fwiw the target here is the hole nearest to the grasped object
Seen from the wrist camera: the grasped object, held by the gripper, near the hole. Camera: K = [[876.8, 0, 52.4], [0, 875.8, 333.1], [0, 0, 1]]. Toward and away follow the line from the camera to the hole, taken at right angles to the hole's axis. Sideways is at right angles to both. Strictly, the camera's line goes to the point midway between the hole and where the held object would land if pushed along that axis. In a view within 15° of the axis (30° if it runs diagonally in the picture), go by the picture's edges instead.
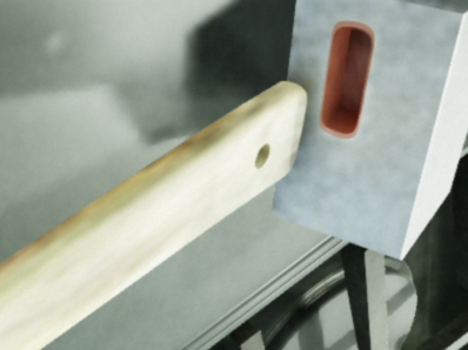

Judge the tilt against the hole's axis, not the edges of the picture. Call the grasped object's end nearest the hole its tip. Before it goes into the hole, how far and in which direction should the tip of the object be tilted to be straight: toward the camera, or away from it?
5° toward the camera

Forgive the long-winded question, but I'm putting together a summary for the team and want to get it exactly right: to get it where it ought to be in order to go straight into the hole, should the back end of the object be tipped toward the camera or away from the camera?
Away

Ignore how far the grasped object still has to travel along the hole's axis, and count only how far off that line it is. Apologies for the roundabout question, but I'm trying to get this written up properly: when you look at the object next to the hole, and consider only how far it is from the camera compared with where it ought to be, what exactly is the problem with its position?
It's too far from the camera

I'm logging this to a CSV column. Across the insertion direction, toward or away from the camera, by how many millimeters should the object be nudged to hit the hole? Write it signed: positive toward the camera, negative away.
17.7

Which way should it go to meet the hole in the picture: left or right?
Right

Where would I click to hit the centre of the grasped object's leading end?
[291, 123]

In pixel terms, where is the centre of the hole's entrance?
[345, 82]

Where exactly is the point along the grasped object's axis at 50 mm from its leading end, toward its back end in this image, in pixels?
[181, 203]

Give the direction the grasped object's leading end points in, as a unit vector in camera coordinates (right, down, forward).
[0.64, -0.49, 0.58]

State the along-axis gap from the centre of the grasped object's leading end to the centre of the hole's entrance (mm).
2.0 mm

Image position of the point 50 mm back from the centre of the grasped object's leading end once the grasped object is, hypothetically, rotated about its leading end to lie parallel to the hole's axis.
[189, 231]

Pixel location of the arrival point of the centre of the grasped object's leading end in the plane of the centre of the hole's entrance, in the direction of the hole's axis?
[295, 120]

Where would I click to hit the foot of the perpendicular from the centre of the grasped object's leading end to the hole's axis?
[342, 86]

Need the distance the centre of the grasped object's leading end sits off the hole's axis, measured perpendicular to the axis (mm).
17.9 mm
